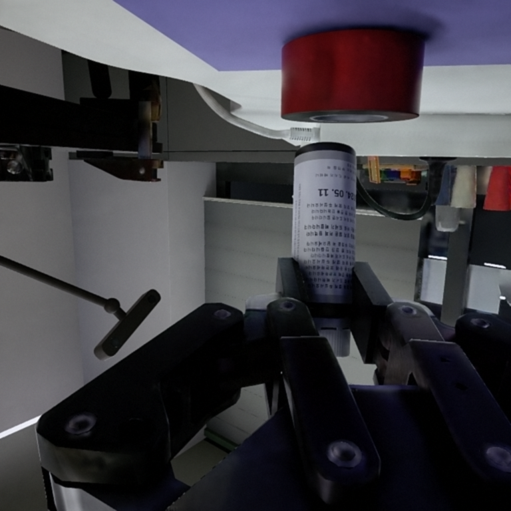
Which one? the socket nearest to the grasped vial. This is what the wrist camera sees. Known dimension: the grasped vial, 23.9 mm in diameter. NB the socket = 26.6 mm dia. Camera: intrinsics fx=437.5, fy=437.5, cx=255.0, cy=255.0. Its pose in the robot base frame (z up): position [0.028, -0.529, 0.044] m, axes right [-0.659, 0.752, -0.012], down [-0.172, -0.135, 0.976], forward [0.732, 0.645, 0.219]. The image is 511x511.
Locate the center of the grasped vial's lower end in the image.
(325, 151)

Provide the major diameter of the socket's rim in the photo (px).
71

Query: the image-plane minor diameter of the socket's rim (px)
6

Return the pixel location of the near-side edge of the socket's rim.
(349, 115)

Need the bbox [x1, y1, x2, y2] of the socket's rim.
[313, 115, 384, 121]

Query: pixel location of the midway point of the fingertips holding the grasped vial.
(320, 283)

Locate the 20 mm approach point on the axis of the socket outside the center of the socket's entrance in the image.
(345, 171)

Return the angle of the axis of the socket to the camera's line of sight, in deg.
85

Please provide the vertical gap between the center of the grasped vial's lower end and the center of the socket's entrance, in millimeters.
12.4

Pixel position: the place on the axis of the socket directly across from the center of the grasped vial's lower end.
(346, 151)

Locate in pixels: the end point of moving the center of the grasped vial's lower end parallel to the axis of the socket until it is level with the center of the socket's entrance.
(326, 118)

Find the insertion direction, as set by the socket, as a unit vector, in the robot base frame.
[0.00, 0.00, -1.00]

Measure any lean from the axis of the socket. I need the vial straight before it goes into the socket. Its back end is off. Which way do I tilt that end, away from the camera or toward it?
Away from the camera.

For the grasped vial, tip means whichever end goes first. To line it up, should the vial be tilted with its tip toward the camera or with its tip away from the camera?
Tilt it 19° with its tip toward the camera.

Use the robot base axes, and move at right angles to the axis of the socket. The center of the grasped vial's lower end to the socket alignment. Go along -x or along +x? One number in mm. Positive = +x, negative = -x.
-5.3

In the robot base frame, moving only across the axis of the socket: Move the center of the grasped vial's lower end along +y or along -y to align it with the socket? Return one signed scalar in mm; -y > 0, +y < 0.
-6.4

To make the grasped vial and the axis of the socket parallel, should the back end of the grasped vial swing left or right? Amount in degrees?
2 degrees left

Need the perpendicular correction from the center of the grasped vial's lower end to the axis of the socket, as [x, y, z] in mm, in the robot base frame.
[-5.3, 6.4, 0.0]

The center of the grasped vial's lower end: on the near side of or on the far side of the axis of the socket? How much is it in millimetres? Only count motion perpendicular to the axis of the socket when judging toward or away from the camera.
Can't tell exactly from this view: somewhere between 5.0 mm to the near side and 13.0 mm to the far side. A closer look or another angle would help.
